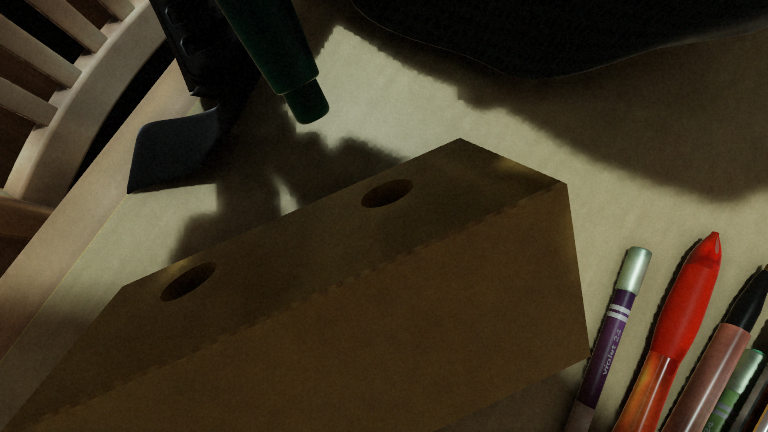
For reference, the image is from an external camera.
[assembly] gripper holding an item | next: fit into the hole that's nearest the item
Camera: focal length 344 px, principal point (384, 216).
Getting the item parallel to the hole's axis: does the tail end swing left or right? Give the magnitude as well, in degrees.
2.8° right
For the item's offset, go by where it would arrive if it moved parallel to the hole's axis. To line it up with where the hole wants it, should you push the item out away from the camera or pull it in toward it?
Pull in
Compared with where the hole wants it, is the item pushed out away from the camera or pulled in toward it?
Pushed out
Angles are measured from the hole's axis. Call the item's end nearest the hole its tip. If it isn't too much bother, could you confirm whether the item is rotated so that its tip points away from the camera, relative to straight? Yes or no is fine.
Yes
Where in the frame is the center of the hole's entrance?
(386, 192)
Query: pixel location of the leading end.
(315, 118)
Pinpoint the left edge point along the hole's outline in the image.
(361, 203)
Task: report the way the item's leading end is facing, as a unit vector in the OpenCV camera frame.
[0.39, 0.80, 0.46]
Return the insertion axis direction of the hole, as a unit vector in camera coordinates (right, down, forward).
[0.35, 0.83, 0.43]
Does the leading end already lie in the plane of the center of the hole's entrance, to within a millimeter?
no
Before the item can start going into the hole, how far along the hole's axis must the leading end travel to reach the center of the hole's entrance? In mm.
21.3 mm
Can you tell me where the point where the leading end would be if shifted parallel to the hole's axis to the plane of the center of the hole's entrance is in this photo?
(353, 199)
